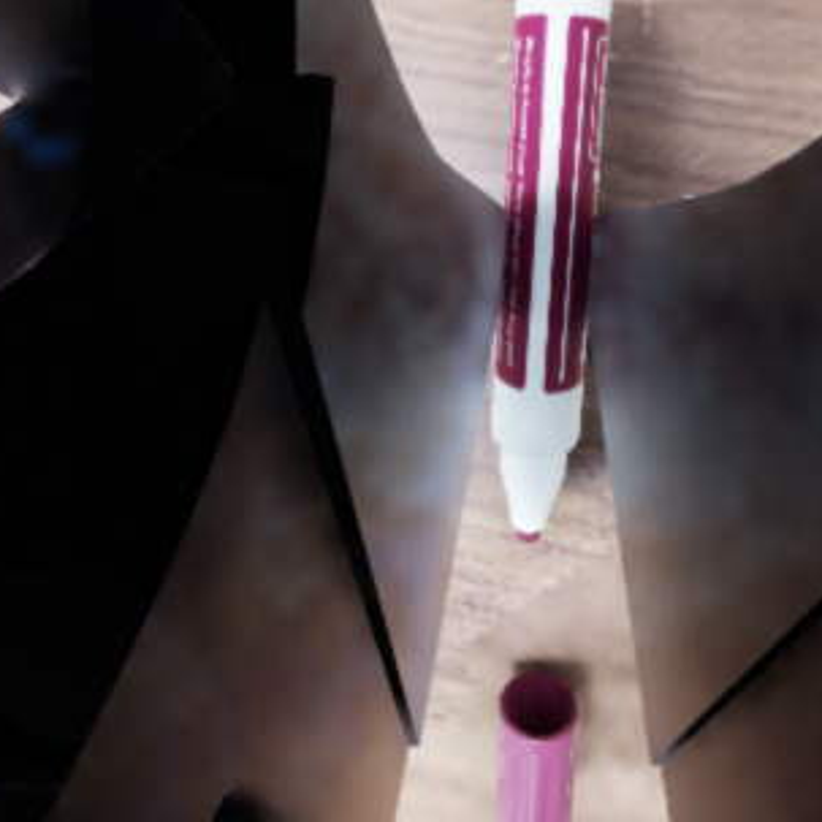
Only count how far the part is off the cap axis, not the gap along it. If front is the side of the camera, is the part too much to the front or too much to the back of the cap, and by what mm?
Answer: Too much to the front, 7 mm.
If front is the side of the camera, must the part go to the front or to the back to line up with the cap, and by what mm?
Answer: To the back, 7 mm.
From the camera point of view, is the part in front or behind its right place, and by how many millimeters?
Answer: In front, 7 mm
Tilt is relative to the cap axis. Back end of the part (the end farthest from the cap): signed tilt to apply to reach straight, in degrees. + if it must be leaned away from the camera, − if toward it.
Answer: 12°
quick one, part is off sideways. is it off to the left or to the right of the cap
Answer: to the left
